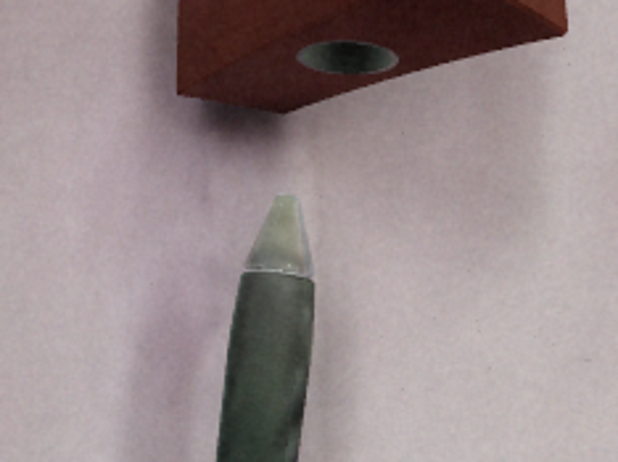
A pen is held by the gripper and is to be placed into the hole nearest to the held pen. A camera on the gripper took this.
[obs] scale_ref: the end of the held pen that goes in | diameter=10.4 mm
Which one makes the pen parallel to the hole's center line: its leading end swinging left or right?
left
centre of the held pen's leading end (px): (287, 195)
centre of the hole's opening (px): (347, 58)
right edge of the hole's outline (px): (392, 61)
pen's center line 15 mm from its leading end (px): (274, 313)
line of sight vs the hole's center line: 69 degrees
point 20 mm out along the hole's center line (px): (347, 205)
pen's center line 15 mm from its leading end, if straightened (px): (284, 313)
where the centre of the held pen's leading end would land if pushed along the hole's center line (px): (288, 55)
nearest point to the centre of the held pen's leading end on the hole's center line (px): (347, 198)
